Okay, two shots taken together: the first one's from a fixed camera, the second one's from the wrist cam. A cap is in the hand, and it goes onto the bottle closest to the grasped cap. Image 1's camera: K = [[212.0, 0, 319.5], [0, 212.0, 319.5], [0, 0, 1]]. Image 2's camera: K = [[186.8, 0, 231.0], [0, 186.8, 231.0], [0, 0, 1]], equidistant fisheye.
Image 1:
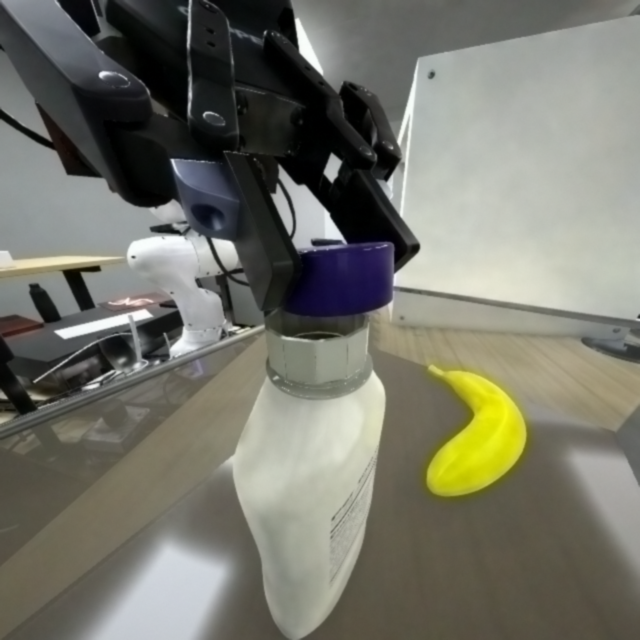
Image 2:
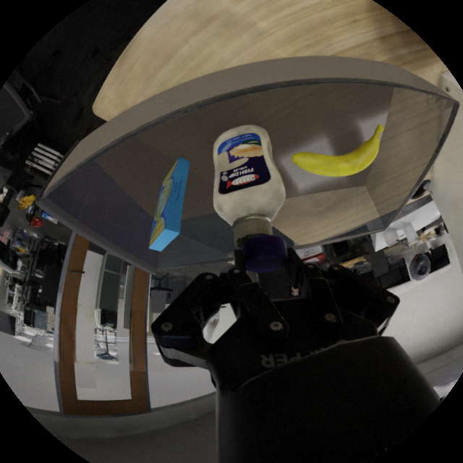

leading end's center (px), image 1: [332, 298]
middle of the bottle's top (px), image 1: [317, 316]
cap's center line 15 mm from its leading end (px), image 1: [329, 255]
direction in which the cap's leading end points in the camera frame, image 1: [0.08, 0.93, 0.35]
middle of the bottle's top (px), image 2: [254, 242]
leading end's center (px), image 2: [263, 246]
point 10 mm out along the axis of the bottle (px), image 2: [255, 252]
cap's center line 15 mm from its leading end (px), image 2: [265, 262]
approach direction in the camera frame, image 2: [-0.05, -0.88, 0.48]
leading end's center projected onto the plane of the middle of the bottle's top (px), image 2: [262, 241]
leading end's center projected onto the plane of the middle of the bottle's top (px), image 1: [332, 311]
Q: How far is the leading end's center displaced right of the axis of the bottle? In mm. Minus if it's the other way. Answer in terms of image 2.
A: +7.6
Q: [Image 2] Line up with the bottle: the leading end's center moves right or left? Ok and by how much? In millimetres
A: left, 7.6 mm
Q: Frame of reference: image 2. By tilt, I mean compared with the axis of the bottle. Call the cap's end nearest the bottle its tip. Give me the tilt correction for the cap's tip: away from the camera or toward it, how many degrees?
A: Toward the camera, 4°
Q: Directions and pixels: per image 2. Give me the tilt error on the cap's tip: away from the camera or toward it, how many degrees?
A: Away from the camera, 4°
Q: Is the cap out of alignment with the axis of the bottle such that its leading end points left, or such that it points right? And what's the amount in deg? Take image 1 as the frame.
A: right, 3°
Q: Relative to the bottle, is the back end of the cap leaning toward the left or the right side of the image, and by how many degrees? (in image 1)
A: Toward the left side, 3 degrees
